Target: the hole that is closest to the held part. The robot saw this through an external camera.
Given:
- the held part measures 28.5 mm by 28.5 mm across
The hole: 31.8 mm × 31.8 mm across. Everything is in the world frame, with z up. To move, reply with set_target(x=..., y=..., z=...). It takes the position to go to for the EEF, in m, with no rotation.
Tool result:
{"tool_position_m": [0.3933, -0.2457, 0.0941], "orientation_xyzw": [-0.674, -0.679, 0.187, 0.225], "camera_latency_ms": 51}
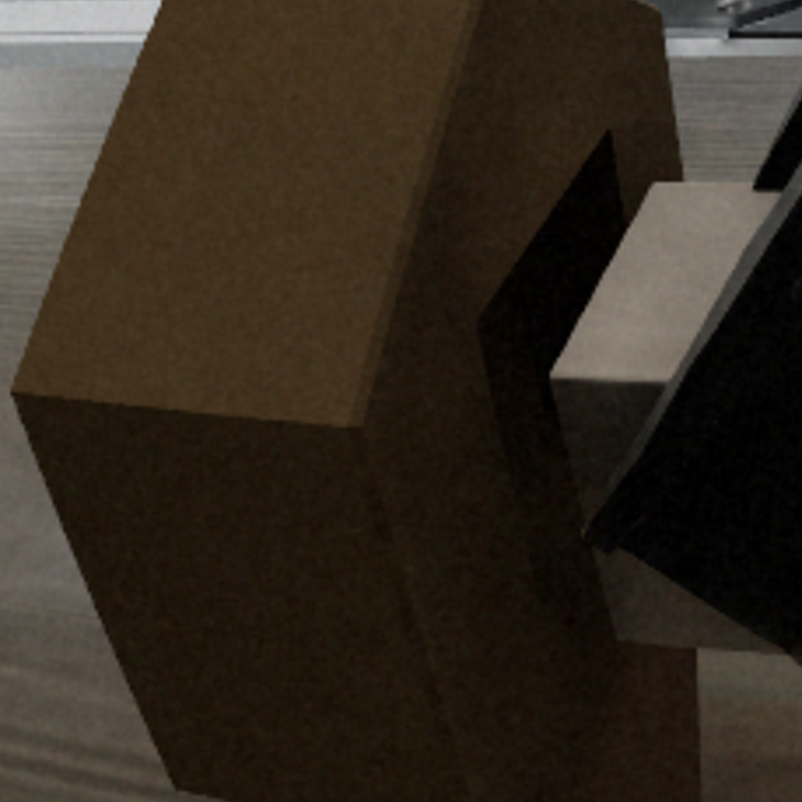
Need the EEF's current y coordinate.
-0.2457
